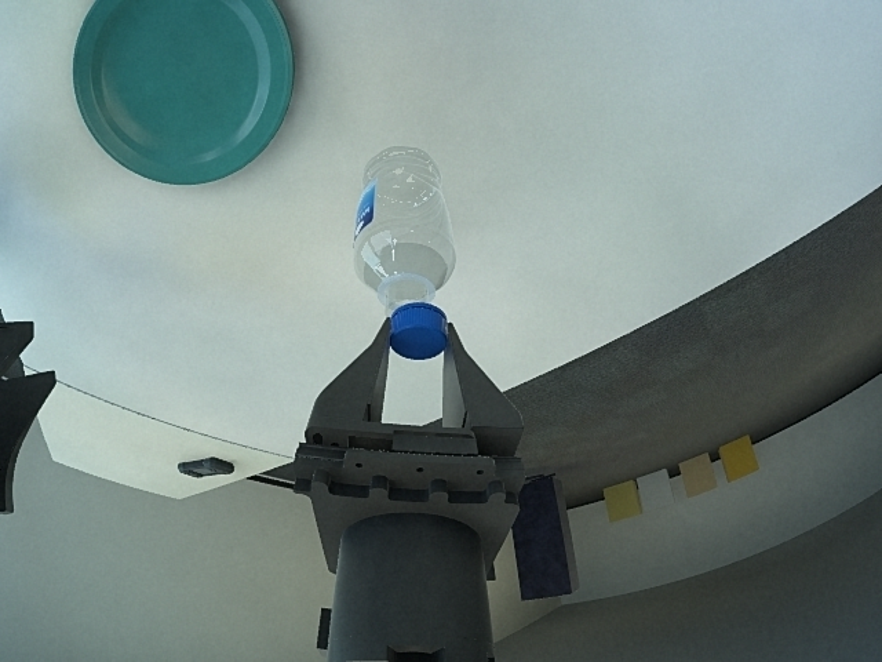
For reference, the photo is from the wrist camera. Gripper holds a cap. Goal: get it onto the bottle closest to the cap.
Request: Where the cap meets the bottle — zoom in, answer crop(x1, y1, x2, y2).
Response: crop(330, 270, 470, 410)
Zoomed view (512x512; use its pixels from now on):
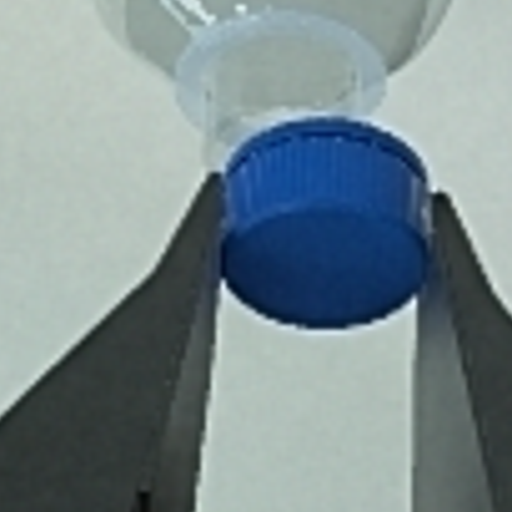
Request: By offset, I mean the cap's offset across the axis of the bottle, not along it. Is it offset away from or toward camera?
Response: Away
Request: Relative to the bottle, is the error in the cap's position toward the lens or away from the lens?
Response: Away from the lens
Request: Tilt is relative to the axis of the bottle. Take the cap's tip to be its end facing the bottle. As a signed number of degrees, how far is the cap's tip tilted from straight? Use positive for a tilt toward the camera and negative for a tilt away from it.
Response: -5°
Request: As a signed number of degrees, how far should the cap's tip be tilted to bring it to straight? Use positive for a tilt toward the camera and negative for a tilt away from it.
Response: +5°
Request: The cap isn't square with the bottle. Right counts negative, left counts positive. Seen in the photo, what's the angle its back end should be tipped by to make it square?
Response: -4°
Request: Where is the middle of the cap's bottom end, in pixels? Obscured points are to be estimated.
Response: (325, 188)
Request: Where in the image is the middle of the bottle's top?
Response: (283, 154)
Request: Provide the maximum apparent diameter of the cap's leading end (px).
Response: 208
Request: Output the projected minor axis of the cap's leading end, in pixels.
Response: 136
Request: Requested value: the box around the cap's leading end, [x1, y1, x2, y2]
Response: [222, 116, 429, 252]
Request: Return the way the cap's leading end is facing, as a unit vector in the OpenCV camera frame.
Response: [-0.03, -0.78, 0.63]
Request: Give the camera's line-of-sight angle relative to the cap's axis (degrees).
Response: 50
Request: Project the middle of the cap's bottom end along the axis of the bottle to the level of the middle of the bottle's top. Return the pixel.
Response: (323, 164)
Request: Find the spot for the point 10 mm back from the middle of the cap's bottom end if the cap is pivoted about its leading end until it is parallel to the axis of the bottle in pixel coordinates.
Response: (329, 246)
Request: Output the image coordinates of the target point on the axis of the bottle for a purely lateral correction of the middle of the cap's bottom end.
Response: (285, 178)
